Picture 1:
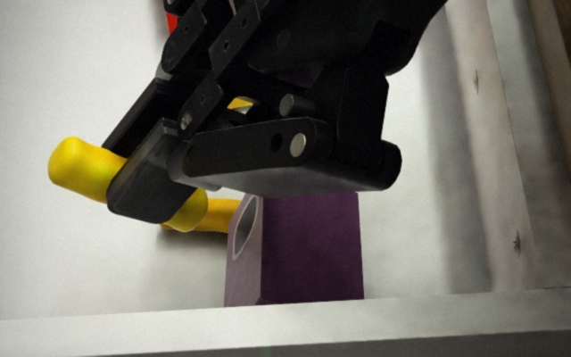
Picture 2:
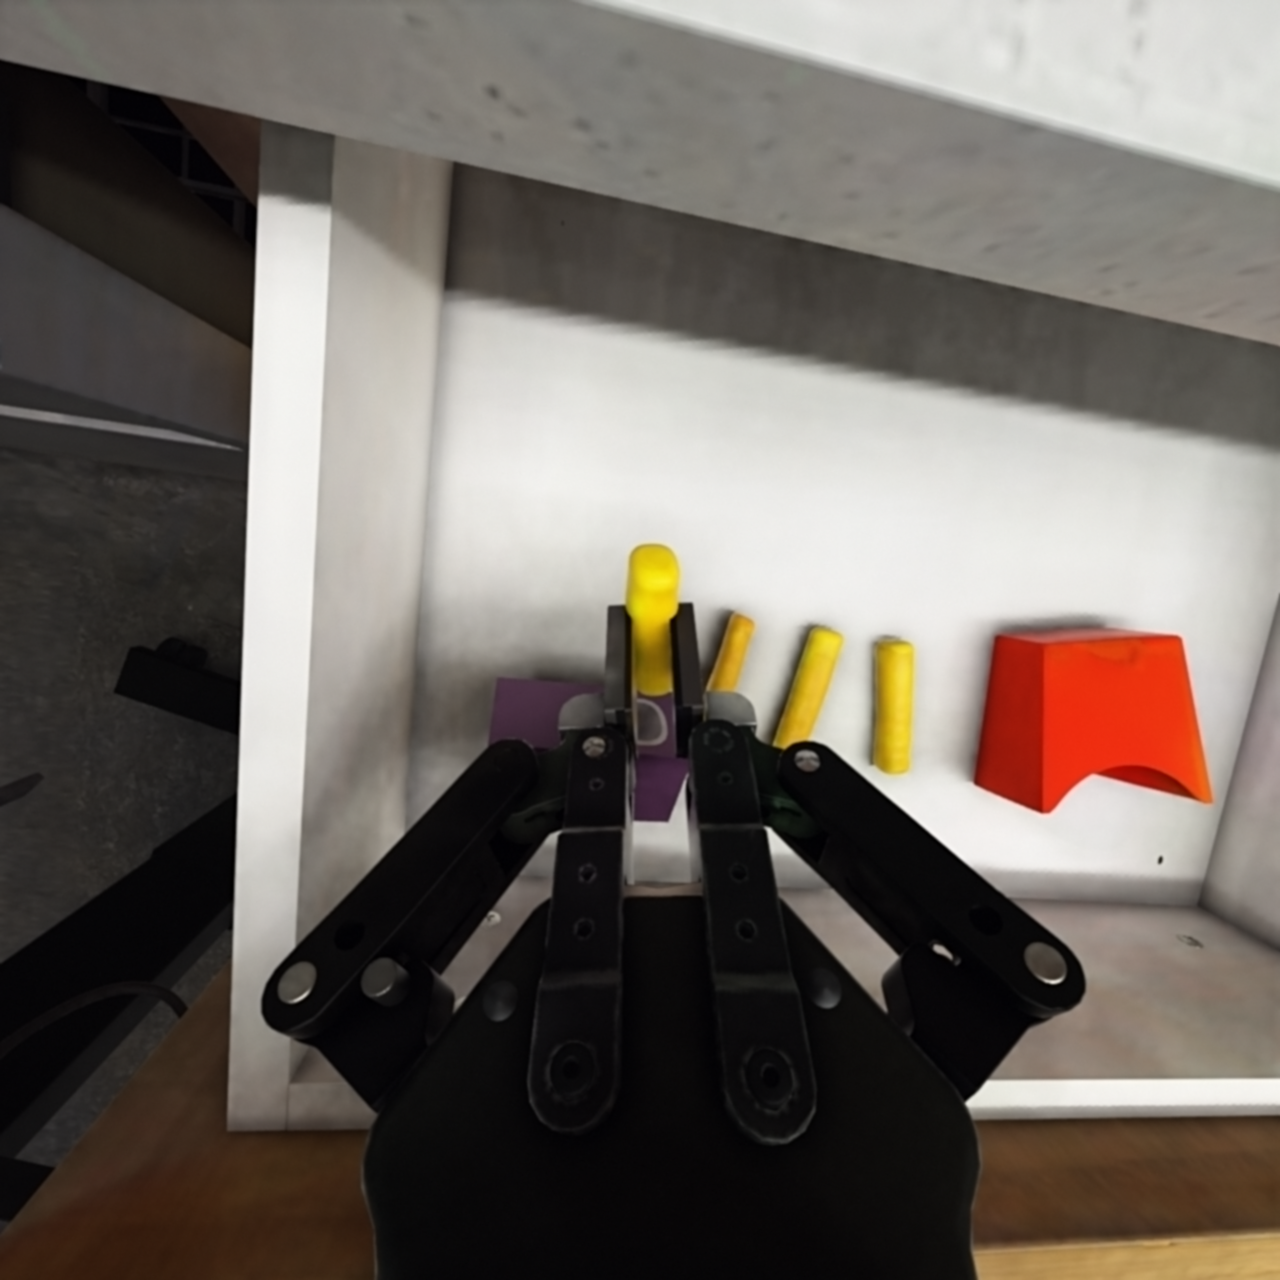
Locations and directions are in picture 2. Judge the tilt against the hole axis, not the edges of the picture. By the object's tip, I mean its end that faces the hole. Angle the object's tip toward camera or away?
toward
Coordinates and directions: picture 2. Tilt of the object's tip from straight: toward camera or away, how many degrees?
Away, 18°
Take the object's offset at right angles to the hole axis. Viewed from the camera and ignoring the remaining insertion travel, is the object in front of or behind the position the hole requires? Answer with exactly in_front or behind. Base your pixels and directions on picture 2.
behind
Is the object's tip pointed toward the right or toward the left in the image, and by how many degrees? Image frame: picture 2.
Toward the right, 9°
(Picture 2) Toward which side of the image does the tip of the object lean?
Right
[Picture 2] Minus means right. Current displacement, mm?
-1.6 mm
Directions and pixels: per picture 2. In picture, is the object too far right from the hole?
Yes
